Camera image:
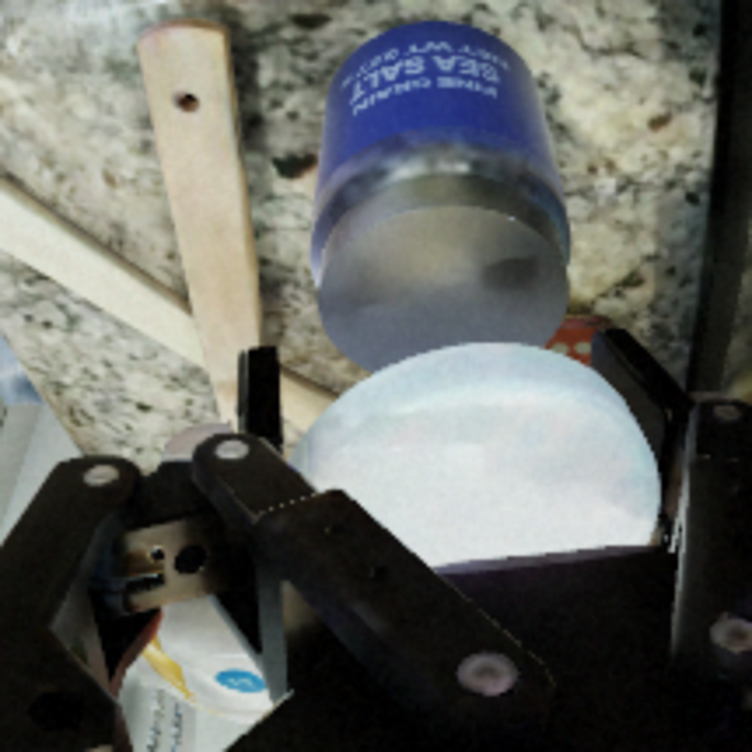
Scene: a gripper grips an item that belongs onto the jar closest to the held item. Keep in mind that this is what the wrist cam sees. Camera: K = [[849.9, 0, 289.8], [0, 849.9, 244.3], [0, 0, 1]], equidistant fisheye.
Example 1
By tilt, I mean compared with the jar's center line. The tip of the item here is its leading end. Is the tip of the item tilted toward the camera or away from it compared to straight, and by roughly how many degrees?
Away from the camera, 17°
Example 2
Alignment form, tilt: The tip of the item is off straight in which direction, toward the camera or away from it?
The tip is off straight by 17° away from the camera.
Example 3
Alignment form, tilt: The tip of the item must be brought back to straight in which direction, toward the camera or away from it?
The tip must be brought back 17° toward the camera.
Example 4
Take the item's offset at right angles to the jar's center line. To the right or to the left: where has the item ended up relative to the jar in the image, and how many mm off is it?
To the right, 1.6 mm
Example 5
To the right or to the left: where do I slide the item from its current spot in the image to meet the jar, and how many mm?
To the left, 1.6 mm
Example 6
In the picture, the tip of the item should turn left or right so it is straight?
right
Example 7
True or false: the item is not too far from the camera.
True
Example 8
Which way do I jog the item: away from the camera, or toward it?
away
